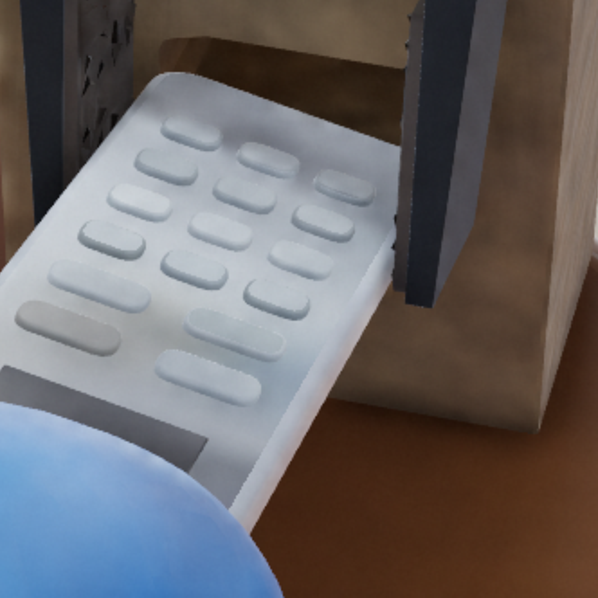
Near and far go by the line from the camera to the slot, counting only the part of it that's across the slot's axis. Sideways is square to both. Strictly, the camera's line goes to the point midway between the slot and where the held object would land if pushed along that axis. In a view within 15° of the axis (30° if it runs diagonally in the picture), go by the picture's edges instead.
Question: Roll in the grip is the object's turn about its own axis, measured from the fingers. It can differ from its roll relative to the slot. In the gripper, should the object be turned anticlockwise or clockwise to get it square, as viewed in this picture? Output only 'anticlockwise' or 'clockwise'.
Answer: anticlockwise
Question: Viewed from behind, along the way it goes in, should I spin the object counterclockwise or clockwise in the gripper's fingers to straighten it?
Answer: counterclockwise
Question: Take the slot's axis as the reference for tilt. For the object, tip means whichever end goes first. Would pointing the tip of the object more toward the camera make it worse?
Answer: No
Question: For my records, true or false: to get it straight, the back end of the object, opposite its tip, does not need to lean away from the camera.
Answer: False
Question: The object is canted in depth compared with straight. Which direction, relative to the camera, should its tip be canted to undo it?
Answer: Toward the camera
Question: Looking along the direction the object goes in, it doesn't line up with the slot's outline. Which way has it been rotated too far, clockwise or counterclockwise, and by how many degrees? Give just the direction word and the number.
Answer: clockwise 11
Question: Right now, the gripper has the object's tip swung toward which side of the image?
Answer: Right
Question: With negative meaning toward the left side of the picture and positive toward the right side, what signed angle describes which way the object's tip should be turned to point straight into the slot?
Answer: -4°
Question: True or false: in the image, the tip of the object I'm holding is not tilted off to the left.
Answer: True
